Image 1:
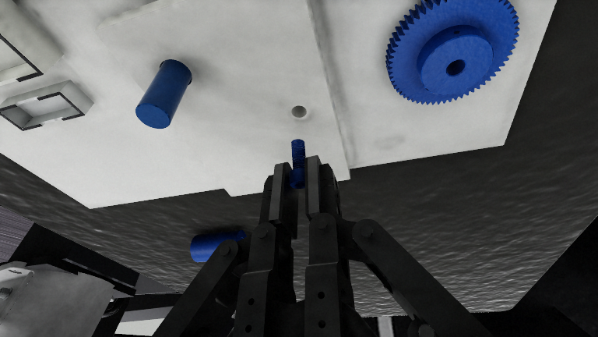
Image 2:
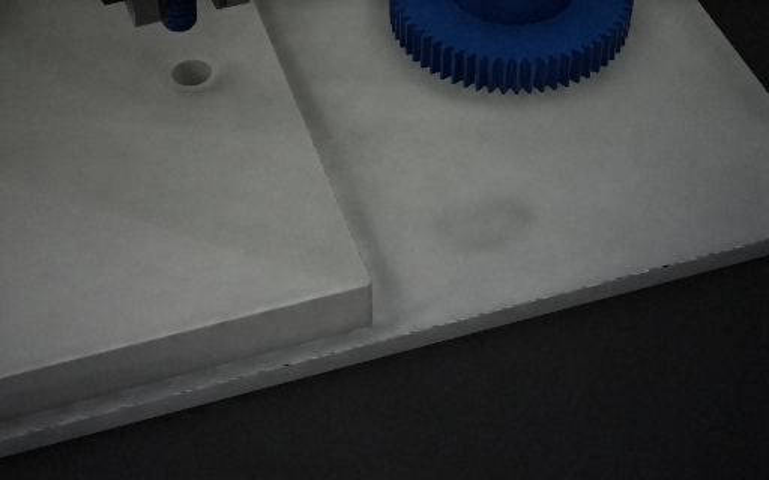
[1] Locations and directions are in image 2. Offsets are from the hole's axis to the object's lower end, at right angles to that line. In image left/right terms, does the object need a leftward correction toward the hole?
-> No
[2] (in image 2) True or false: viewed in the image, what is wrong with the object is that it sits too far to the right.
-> False
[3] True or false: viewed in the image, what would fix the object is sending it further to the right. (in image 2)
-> True
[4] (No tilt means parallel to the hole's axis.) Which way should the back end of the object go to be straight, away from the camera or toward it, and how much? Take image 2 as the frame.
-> Away from the camera, 16.4 degrees.
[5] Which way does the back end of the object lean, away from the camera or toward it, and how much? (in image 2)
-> Toward the camera, 16.4 degrees.
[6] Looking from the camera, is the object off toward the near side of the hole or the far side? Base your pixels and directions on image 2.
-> Near side
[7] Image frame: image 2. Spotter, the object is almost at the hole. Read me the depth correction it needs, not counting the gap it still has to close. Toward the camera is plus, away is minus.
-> -5 mm
